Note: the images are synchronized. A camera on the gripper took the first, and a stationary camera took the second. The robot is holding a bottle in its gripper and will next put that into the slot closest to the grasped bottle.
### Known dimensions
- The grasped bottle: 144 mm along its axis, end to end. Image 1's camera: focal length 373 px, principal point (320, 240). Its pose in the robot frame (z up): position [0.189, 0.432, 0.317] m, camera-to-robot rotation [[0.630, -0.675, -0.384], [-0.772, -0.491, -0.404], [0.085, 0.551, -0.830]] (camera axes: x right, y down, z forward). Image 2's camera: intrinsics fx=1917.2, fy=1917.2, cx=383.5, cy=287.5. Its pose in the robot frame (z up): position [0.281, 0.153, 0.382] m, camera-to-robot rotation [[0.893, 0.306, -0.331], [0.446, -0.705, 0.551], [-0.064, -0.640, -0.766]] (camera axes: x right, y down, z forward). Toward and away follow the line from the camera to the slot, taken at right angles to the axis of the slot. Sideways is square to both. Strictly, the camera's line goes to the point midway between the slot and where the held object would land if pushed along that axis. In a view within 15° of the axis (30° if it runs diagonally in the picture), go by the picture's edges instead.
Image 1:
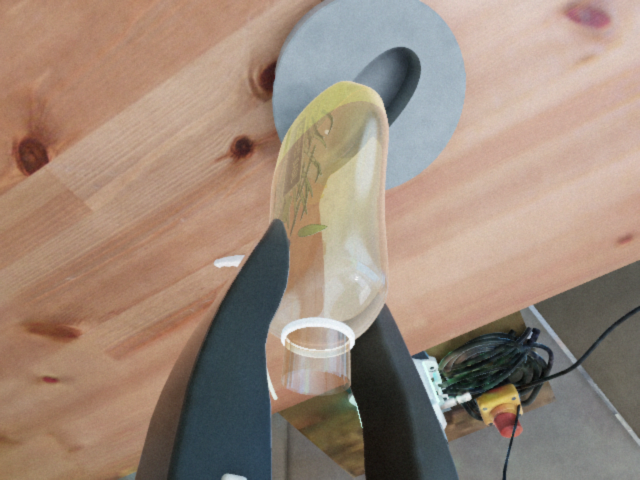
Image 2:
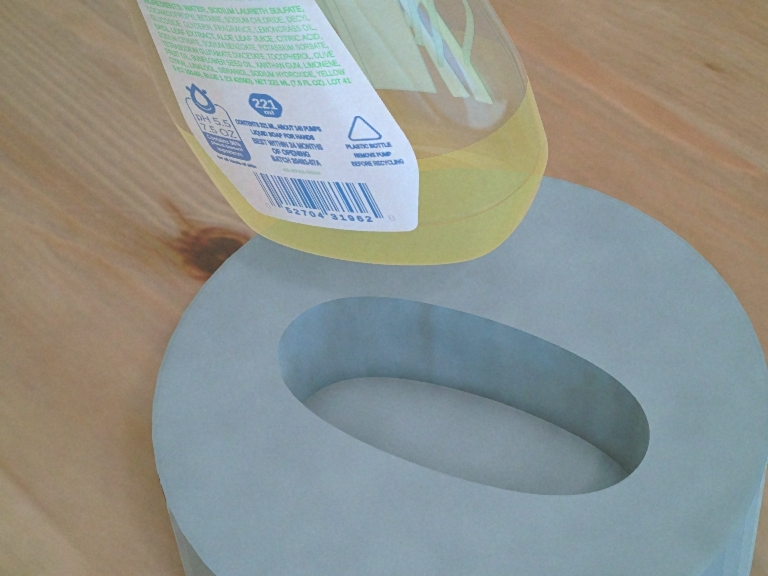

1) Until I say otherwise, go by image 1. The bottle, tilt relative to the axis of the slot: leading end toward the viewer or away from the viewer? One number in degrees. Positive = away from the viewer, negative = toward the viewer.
-9
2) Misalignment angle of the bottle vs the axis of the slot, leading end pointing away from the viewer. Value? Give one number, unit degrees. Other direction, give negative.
-9
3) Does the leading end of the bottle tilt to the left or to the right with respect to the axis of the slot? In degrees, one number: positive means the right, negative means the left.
14
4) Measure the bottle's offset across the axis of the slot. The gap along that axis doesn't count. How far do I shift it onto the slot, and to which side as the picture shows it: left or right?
28 mm to the right
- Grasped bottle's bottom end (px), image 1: (327, 129)
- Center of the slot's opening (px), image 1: (370, 106)
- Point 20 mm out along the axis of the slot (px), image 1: (376, 115)
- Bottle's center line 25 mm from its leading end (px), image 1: (325, 155)
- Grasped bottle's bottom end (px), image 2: (390, 195)
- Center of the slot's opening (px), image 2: (458, 391)
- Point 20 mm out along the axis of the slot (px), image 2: (455, 327)
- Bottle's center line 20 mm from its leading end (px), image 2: (355, 122)
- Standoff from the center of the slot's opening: 27 mm
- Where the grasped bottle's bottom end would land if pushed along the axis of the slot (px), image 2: (398, 285)
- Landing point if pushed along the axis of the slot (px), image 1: (322, 116)
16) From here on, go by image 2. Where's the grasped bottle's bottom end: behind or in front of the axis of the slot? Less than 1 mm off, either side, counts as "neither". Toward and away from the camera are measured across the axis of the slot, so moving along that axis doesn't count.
Behind
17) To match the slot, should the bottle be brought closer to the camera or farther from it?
Closer
